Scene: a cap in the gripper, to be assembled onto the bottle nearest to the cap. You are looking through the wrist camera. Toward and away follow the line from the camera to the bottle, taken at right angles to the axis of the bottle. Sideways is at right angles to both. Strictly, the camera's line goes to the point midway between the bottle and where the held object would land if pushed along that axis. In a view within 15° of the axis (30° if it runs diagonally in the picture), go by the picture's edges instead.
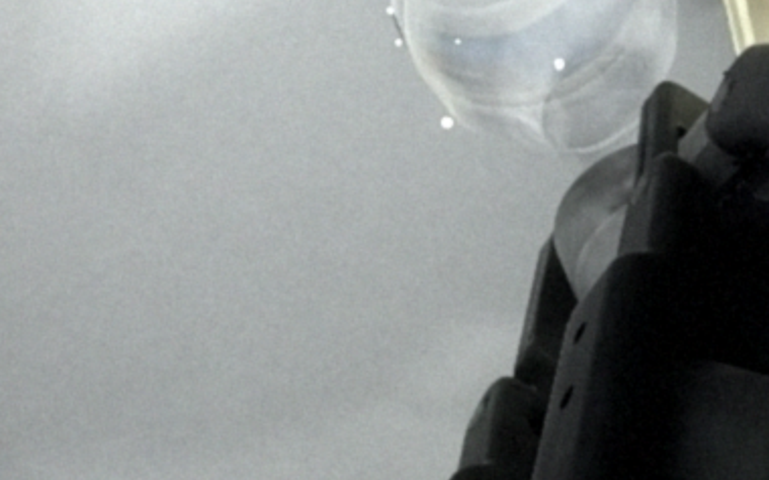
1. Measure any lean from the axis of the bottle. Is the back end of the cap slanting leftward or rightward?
It slants leftward.
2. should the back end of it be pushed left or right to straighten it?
right
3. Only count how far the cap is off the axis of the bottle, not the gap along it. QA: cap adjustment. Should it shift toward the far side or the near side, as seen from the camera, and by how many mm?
Far side, 4 mm
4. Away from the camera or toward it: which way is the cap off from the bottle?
toward
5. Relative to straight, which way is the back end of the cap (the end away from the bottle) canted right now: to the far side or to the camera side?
Far side
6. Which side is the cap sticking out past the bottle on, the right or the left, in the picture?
left
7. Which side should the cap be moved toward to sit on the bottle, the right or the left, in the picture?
right
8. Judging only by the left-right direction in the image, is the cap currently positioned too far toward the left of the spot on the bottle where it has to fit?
Yes
